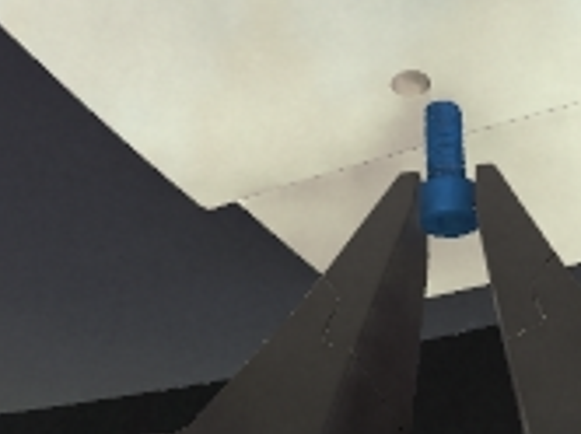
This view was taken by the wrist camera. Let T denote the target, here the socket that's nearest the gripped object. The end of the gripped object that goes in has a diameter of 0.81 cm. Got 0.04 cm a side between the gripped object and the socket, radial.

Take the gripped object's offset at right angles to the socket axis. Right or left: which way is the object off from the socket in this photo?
It's off to the right.
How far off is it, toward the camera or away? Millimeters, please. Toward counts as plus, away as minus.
+2 mm
